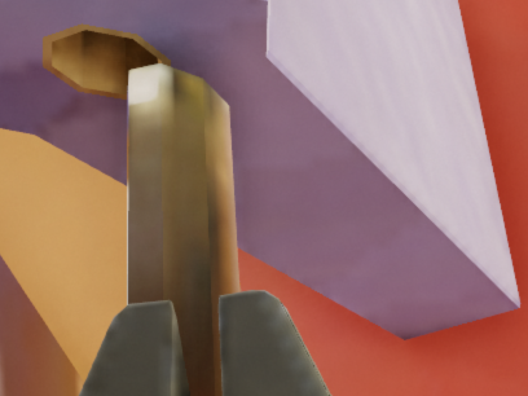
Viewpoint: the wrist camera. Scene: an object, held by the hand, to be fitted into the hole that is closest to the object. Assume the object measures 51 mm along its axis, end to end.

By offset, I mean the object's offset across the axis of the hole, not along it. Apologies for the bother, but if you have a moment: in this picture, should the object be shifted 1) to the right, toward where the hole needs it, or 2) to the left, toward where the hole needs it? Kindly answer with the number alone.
2

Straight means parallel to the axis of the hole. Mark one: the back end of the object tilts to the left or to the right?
left

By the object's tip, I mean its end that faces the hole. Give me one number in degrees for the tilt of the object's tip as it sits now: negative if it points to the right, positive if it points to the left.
-2.0°

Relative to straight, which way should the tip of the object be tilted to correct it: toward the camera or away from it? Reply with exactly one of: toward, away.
toward

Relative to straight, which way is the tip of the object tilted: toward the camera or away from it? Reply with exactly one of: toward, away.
away

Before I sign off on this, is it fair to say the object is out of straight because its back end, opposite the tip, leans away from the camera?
No
